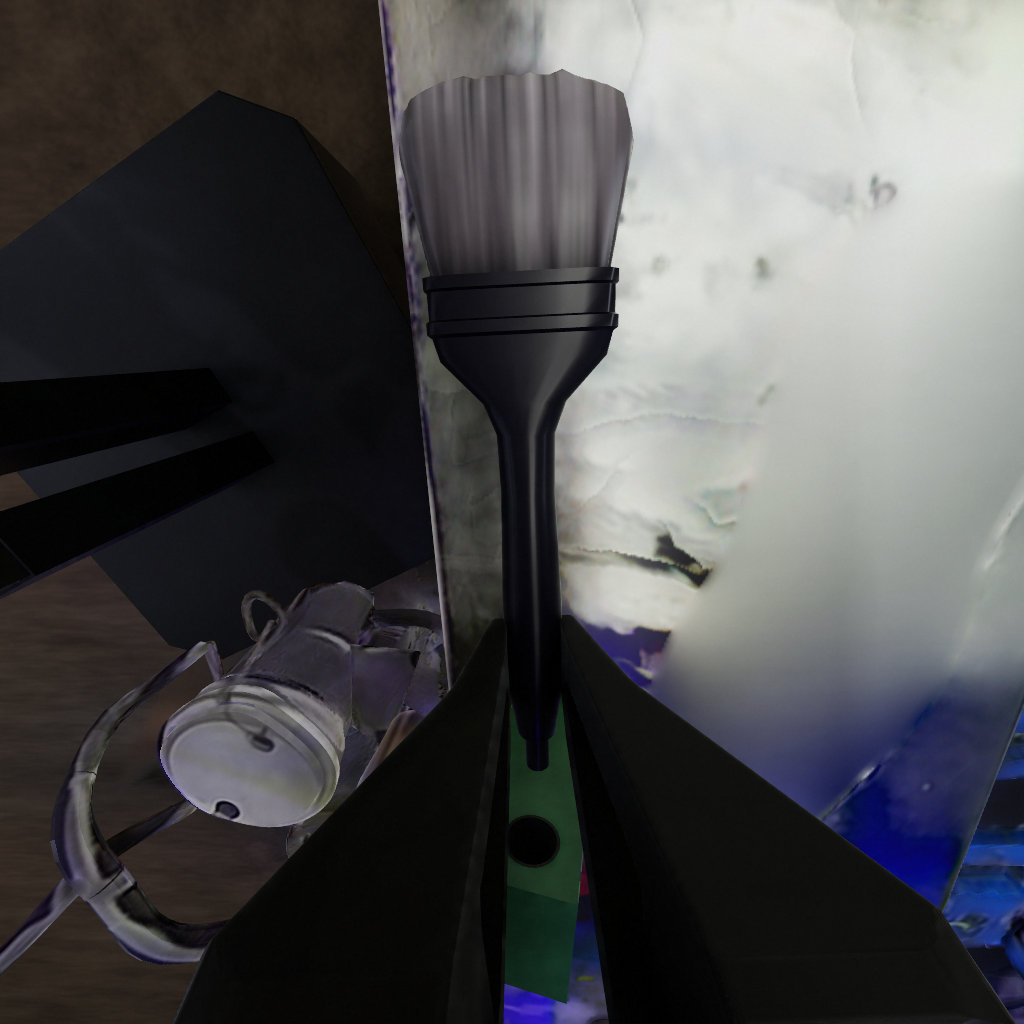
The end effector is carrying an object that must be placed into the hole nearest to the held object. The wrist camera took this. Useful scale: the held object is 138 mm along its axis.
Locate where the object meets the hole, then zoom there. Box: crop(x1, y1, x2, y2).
crop(390, 620, 700, 930)
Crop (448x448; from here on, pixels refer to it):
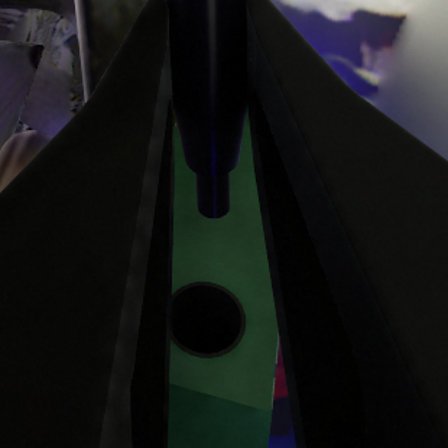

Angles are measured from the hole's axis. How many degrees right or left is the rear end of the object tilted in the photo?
4.8° left.

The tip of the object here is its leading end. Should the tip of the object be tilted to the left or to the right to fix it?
The tip should be tilted to the left.

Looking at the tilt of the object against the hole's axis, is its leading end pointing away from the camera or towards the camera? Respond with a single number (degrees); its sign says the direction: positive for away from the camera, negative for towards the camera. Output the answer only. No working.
-2.4

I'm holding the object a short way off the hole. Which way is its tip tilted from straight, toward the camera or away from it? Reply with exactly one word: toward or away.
toward
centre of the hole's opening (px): (204, 317)
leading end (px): (213, 205)
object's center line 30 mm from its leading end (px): (208, 50)
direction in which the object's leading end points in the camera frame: [0.05, 0.96, 0.28]
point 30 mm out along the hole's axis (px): (213, 190)
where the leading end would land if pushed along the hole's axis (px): (205, 319)
